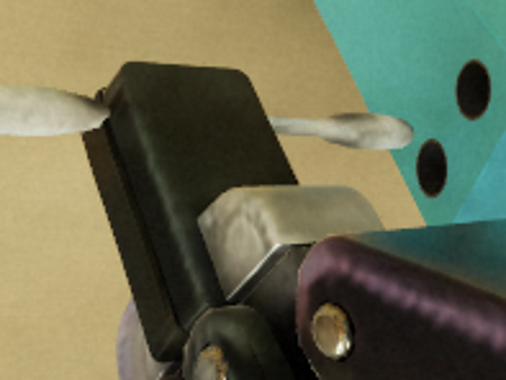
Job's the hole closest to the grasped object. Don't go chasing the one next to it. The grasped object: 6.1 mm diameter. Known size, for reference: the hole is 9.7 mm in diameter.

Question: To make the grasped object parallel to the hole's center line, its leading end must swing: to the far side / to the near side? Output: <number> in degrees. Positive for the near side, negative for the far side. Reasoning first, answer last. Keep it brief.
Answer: If it were straight, the grasped object would be seen about 58° from end-on
It's seen about 43° from end-on
Its rear end leans 58 - 43 = 15° to the near side, so its leading end points to the far side
Answer: 15

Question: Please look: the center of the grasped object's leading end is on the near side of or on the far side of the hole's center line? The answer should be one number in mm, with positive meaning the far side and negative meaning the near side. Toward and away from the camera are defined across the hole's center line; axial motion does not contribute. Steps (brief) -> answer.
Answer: Leading end at (409, 133), hole at (431, 168)
Gap along the axis ≈ 6.2 mm
Pushed straight in, it lands at (438, 134)
Its miss has a component of 6.5 px to the near side
Scale that way ≈ 2.96 px/mm
Offset = 6.5 / 2.96 = 2.2 mm
Answer: -2.2

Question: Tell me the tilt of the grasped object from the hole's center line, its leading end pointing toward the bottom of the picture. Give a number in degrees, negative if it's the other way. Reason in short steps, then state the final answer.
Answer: Leading end at (409, 133)
50 mm back along its center line: (168, 118)
If it were straight, that would be at (133, 124)
The difference has a component of 4.8 px toward the top of the picture
At about 6.84 px/mm, that's 4.8 / 6.84 = 0.7 mm
Its rear end leans asin(0.7 / 50) = 1° that way, so its leading end points toward the bottom of the picture
Answer: 1

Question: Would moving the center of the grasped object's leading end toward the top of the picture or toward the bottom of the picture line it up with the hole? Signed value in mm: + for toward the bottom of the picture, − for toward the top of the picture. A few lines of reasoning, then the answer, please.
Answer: Leading end at (409, 133), hole at (431, 168)
Gap along the axis ≈ 6.2 mm
Pushed straight in, it lands at (438, 134)
Its miss has a component of 33.6 px toward the top of the picture
Scale that way ≈ 5.47 px/mm
Offset = 33.6 / 5.47 = 6.1 mm
Answer: 6.1

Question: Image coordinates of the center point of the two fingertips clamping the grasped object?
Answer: (161, 93)

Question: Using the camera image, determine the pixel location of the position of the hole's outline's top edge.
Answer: (431, 141)
